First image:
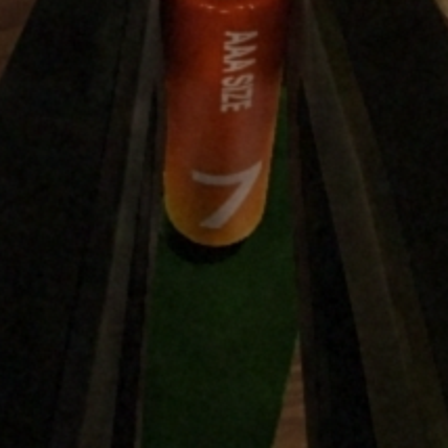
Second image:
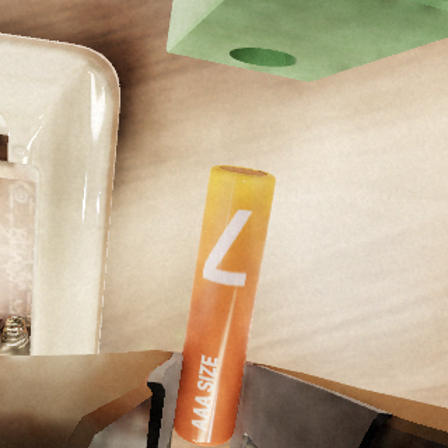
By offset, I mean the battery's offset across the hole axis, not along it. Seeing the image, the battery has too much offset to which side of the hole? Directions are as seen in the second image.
The left
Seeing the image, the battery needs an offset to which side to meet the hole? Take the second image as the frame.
The right
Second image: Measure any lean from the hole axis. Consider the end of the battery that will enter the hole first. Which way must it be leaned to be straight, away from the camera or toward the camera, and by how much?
Away from the camera, 10°
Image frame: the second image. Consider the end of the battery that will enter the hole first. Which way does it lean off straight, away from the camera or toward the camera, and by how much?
Toward the camera, 10°
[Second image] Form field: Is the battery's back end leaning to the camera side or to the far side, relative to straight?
The back end leans 10° to the far side.
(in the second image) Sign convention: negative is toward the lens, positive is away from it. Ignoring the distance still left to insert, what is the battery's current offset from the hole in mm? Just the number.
-3.0
